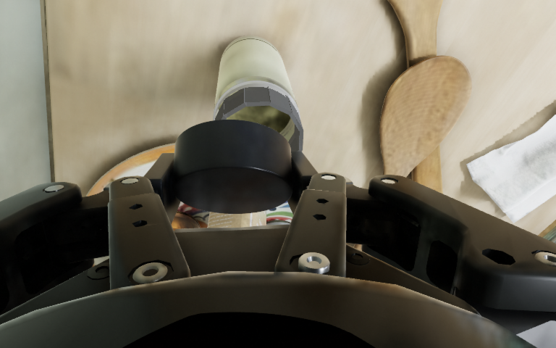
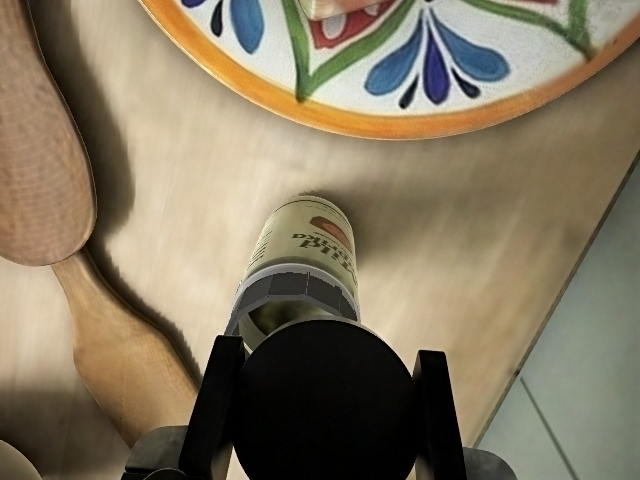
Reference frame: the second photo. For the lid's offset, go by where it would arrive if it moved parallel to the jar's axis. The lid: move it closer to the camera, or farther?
Closer

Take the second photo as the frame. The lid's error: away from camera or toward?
Away from the camera.

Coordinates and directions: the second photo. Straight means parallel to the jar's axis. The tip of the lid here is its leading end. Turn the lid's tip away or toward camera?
toward

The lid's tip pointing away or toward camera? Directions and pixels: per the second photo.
away

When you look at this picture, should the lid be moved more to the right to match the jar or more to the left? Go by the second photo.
left
